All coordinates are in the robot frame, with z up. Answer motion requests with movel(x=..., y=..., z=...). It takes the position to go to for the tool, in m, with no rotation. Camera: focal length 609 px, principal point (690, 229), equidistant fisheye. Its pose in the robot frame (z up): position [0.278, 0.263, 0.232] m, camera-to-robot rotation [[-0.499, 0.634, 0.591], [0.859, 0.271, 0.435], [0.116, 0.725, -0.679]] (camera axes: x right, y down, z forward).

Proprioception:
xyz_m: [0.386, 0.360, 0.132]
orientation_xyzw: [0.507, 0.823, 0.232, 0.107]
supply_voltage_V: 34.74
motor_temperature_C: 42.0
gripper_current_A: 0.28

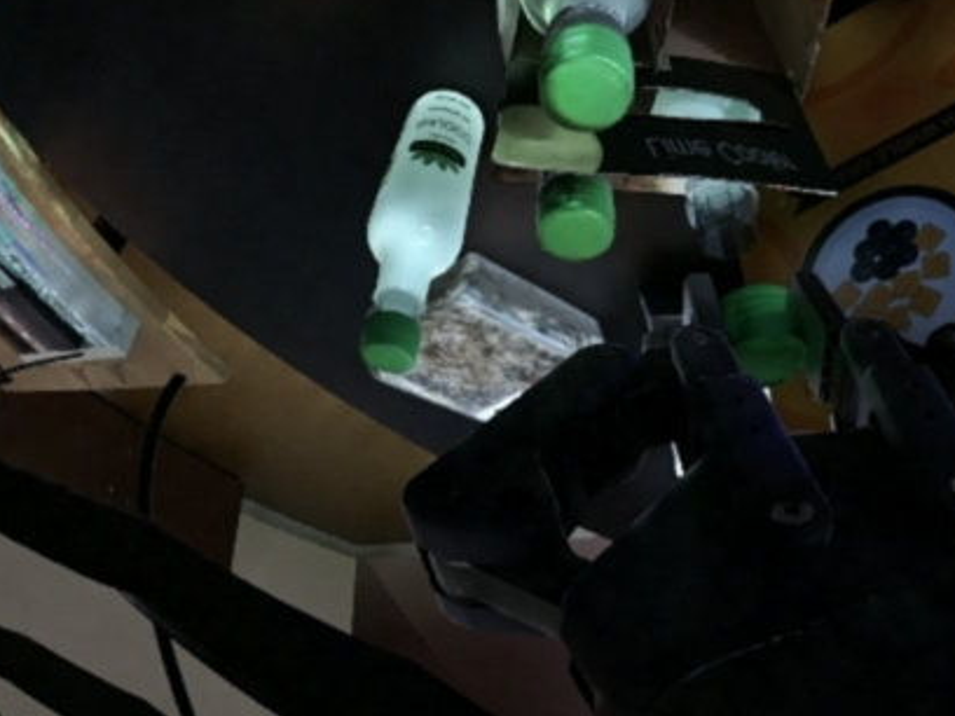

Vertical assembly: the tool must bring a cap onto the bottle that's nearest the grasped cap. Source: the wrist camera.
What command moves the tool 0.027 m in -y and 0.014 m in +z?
movel(x=0.386, y=0.333, z=0.146)
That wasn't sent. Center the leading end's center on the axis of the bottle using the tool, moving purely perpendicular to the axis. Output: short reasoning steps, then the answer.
Now at [0.386, 0.360, 0.132]
Move by [0.010, 0.005, 0.000]
x: 0.386 + 0.010 = 0.396
y: 0.360 + 0.005 = 0.365
z: 0.132 + 0.000 = 0.132
Answer: movel(x=0.396, y=0.365, z=0.132)
